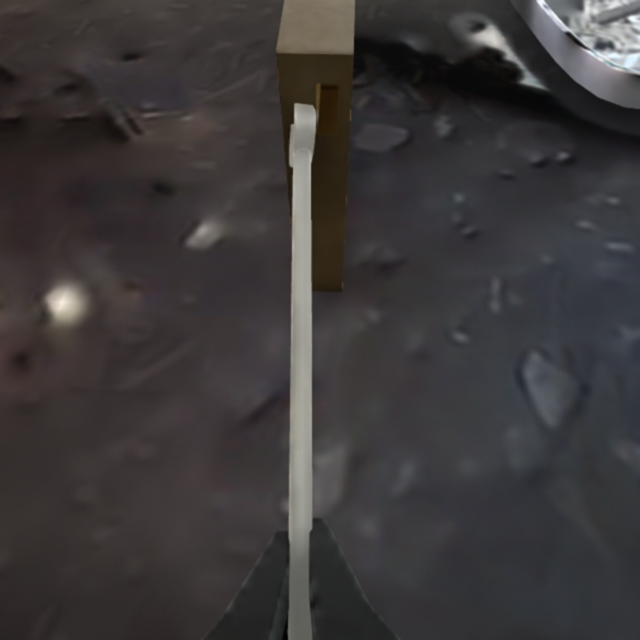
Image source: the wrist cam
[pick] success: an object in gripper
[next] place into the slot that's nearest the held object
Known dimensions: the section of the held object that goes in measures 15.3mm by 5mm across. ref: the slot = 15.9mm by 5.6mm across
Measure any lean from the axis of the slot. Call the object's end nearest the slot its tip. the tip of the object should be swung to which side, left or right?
right
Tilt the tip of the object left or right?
Right
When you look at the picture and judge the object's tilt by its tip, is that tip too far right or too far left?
The tip is too far left.
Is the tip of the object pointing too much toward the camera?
Yes
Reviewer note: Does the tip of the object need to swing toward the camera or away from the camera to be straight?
The tip needs to swing 10° away from the camera.
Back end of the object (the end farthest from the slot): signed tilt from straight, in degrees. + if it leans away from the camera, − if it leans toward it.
10°
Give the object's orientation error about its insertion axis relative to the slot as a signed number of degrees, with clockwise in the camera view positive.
11°
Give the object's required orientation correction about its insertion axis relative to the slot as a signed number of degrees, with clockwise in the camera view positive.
-11°
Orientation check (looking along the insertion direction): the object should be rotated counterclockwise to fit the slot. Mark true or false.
True
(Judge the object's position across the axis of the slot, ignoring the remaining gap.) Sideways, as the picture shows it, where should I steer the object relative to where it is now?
Further right
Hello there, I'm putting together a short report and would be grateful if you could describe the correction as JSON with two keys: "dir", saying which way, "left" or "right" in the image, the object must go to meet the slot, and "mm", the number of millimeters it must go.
{"dir": "right", "mm": 7}
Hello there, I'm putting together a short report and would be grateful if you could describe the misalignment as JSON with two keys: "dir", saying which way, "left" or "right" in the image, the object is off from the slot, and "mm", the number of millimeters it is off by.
{"dir": "left", "mm": 7}
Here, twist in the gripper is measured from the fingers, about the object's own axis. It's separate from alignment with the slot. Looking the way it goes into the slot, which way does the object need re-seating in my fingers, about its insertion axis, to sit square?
Counterclockwise
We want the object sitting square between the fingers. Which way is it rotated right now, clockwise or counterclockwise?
Right now it's rotated clockwise, by 10°.
